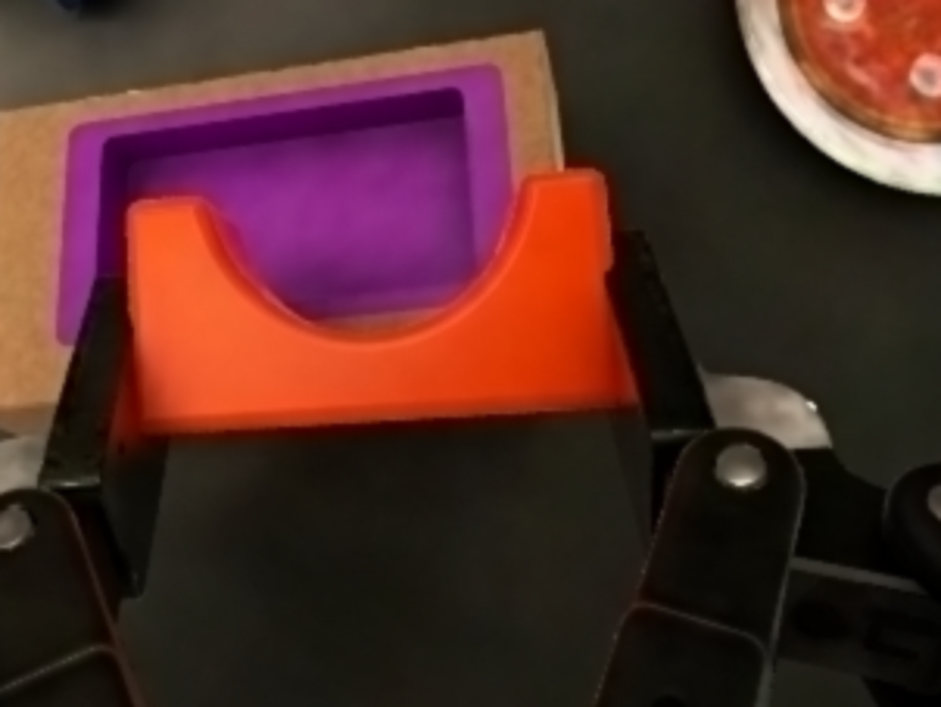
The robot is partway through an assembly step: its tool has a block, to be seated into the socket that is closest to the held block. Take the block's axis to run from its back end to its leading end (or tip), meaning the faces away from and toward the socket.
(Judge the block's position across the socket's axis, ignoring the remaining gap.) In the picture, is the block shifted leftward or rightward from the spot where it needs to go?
It's shifted rightward.

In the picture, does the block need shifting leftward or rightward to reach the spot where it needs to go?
It needs shifting leftward.

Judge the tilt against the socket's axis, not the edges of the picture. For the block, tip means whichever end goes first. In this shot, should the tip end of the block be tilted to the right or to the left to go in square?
It should be tilted to the right.

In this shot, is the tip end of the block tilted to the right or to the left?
It's tilted to the left.

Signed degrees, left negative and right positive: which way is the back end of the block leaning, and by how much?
+10°

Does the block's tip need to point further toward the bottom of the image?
Yes

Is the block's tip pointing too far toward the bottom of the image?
No

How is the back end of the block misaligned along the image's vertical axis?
Tilted down

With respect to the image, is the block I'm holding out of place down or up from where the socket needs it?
down

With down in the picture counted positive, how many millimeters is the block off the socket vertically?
25 mm
